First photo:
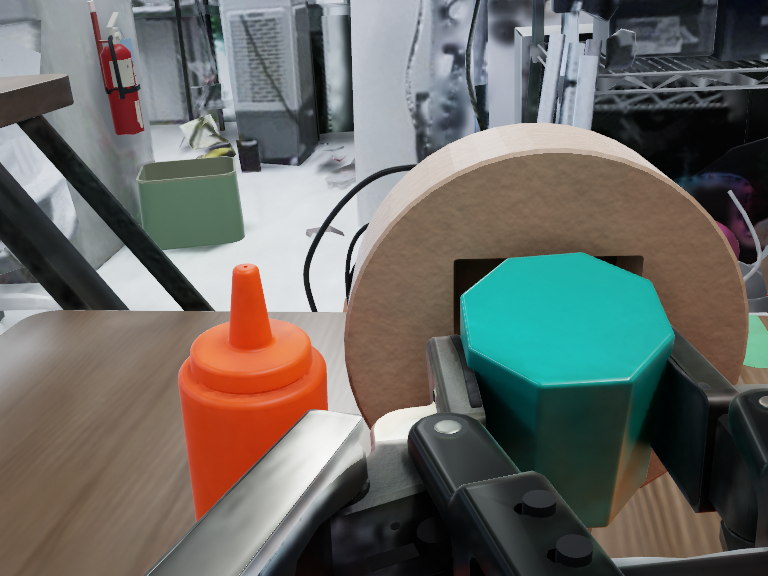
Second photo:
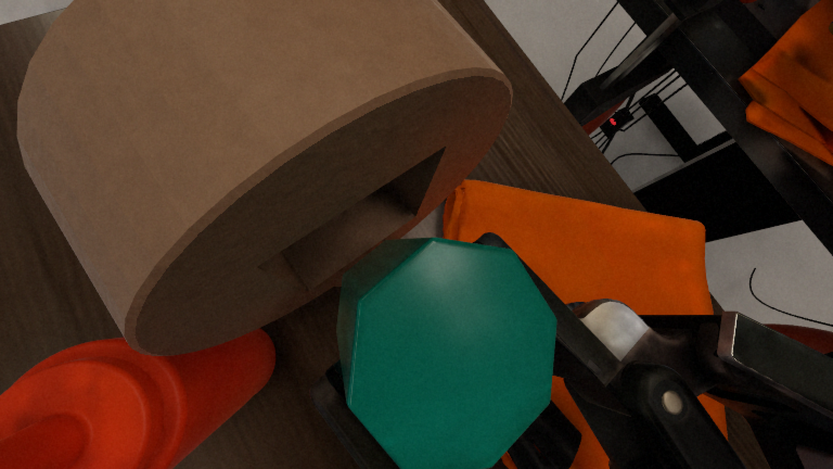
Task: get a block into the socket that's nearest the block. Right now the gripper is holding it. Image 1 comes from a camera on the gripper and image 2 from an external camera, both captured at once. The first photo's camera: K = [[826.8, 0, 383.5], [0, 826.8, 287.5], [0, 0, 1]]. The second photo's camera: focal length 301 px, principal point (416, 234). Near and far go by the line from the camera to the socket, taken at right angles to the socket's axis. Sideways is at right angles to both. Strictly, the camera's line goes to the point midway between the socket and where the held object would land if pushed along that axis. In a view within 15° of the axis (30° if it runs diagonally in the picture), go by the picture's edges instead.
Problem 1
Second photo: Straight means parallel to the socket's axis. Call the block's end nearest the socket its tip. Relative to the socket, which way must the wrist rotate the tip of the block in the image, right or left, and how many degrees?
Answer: Right, 2 degrees
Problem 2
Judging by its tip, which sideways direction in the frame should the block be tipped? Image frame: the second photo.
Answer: Right
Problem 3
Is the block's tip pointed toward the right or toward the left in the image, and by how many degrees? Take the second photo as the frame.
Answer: Toward the left, 2°
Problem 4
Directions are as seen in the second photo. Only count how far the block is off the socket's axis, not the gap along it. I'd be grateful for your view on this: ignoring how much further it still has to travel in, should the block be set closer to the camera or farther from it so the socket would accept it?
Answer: farther
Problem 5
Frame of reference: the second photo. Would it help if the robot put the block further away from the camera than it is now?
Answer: Yes
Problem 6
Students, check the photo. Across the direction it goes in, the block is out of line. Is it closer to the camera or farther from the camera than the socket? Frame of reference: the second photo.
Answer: Closer
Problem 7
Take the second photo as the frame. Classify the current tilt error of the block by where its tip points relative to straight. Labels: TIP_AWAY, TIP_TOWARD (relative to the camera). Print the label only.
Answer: TIP_TOWARD
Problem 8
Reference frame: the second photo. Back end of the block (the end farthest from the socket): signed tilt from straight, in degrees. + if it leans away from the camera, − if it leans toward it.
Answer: 17°
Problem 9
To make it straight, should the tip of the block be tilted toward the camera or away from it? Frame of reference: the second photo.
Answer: The tip should be tilted 17° away from the camera.
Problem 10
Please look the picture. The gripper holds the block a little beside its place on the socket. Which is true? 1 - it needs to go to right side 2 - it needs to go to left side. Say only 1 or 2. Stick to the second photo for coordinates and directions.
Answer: 1
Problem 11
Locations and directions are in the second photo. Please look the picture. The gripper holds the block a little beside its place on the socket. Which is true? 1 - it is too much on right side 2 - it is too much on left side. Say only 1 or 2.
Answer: 2
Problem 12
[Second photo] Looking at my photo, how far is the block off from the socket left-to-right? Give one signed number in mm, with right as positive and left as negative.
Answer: -1.6 mm
